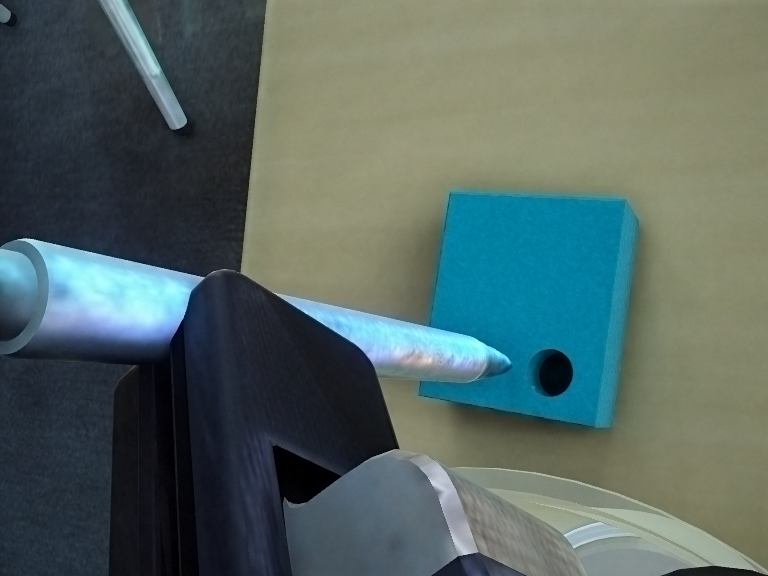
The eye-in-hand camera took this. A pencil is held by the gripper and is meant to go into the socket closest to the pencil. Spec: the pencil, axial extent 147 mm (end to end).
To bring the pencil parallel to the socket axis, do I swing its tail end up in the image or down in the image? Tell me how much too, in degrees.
up, 1°

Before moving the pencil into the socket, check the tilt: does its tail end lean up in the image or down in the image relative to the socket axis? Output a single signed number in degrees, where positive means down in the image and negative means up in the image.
+1

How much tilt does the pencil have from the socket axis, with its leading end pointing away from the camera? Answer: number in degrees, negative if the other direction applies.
+1

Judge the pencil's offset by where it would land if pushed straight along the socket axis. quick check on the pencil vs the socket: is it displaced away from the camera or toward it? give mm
away from the camera, 9 mm

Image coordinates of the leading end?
(510, 365)

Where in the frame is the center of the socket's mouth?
(549, 372)

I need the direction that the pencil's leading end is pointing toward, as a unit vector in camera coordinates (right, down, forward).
[0.43, 0.14, 0.89]

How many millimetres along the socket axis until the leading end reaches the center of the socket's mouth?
Unclear from nearly end-on: roughly 0 to 10 mm. A side view would help.

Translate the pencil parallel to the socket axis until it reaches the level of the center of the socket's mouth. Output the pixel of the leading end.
(512, 366)
